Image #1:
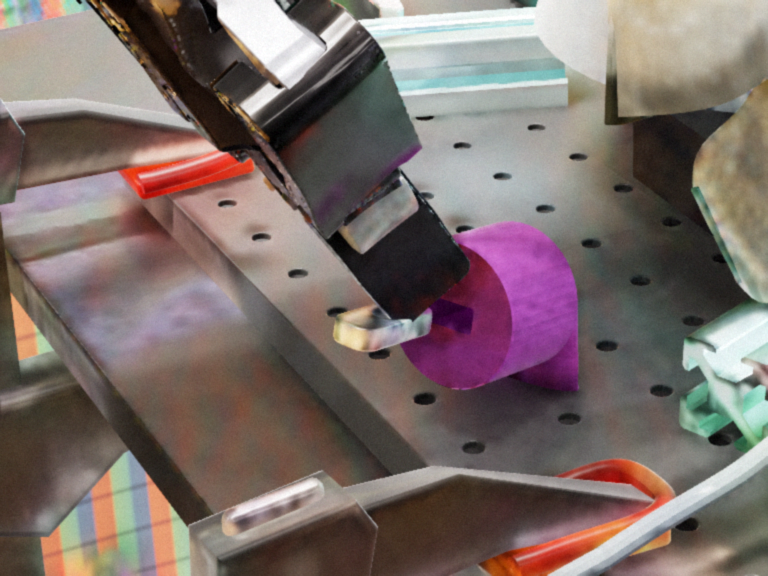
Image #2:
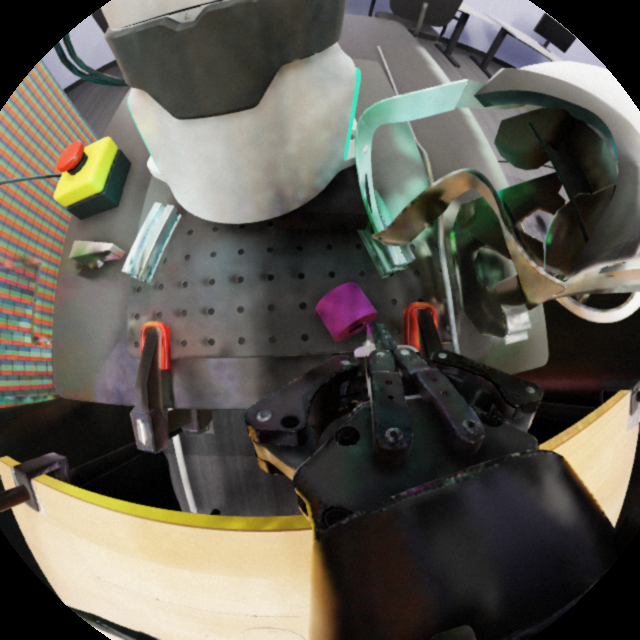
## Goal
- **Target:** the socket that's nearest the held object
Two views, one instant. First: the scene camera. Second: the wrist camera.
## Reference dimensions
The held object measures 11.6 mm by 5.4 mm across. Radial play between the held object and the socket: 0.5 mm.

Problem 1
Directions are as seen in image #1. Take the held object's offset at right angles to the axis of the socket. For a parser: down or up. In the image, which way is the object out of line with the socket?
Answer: up

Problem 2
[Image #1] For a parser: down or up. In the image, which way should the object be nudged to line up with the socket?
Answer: down

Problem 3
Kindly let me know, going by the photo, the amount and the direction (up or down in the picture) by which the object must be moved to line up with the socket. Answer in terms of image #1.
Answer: Down, 2.6 mm
